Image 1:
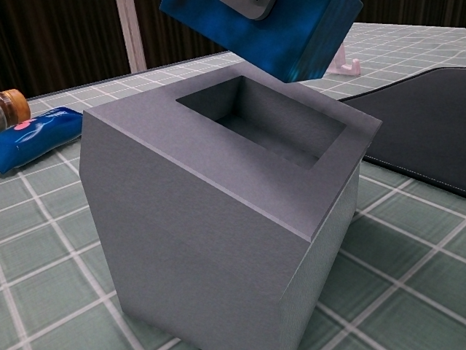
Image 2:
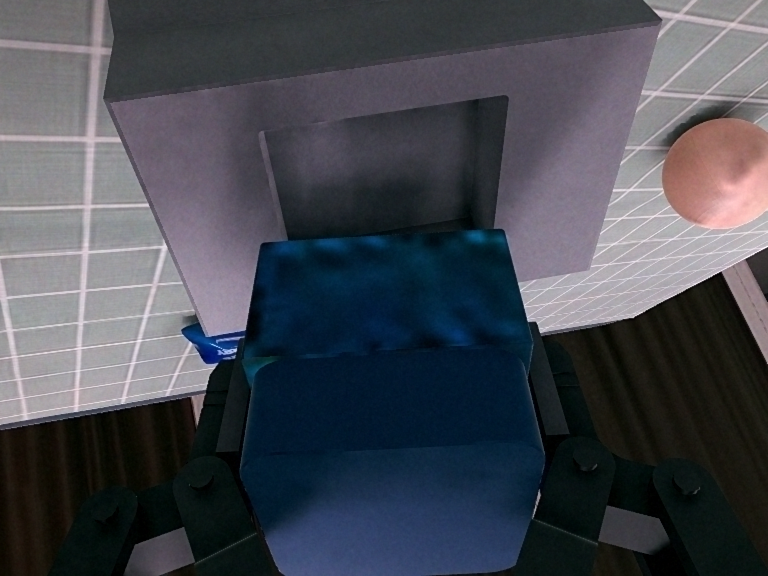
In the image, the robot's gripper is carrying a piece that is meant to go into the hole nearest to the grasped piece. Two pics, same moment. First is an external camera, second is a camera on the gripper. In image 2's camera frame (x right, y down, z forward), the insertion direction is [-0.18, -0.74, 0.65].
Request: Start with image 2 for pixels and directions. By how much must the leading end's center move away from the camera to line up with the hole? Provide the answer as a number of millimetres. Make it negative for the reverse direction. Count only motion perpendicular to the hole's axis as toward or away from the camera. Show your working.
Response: Image 2: leading end at [387, 318], hole at [390, 208]
Image 1: leading end at [249, 47], hole at [269, 113]
Let g be the gap along the axis, d the offset away from image 2's camera, and s the offset to the right in image 2
s ≈ -8.7 mm
In image 2 it looks 30.3 mm out along the axis: 0.68 g + 0.73 d + 0.03 s = 30.3
In image 1 it looks -19.2 mm across the axis (right is positive): -0.99 d - 0.16 s = -19.2
Solving: g = 22.6 mm, d = 20.8 mm
Answer: -20.8
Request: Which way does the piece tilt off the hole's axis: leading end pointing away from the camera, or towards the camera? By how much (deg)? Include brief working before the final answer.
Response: If it were straight, the piece would be seen about 53° from end-on
It's seen about 47° from end-on
Its rear end leans 53 - 47 = 6° towards the camera, so its leading end points away from the camera
Answer: Away, 6°
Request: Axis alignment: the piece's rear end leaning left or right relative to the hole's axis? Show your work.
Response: Leading end at [387, 318]
50 mm back along its center line: [394, 475]
If it were straight, that would be at [426, 480]
The difference has a component of 29.2 px left
At about 4.24 px/mm, that's 29.2 / 4.24 = 6.9 mm
Its rear end leans asin(6.9 / 50) = 8° that way, so its leading end points right
Answer: Left
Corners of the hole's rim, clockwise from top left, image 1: [173, 100], [242, 75], [347, 125], [308, 171]
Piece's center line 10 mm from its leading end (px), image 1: [258, 26]
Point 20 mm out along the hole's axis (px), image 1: [283, 73]
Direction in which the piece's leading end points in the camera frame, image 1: [-0.42, 0.80, 0.43]
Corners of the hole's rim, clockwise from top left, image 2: [256, 131], [509, 94], [489, 265], [296, 298]
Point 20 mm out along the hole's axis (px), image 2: [404, 257]
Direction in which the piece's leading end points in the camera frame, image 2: [-0.03, -0.70, 0.72]
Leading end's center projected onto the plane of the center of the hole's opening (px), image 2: [374, 263]
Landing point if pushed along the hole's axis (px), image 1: [235, 92]
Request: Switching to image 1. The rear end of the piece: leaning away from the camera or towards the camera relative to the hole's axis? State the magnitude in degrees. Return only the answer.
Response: Away, 6°
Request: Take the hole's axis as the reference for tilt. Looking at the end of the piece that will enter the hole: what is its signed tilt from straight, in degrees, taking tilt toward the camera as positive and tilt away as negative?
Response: 6°
